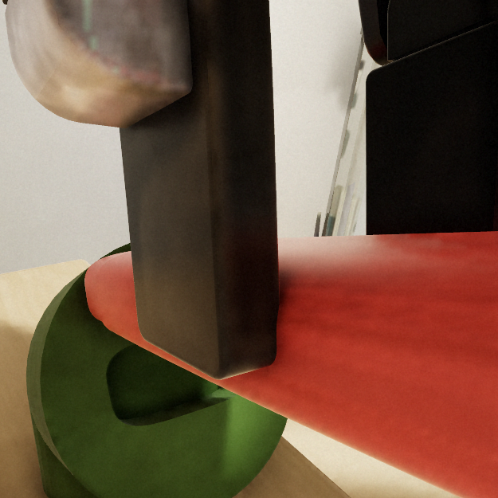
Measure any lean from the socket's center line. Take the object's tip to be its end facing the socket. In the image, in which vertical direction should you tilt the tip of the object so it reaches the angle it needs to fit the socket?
Down

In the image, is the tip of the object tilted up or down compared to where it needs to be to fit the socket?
up

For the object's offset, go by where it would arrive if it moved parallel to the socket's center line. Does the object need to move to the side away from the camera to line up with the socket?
Yes

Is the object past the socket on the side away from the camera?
No

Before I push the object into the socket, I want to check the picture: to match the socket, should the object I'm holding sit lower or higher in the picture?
lower

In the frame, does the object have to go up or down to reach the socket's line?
It has to go down in the frame.

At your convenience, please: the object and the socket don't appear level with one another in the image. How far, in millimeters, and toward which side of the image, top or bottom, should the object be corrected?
Toward the bottom, 25.3 mm
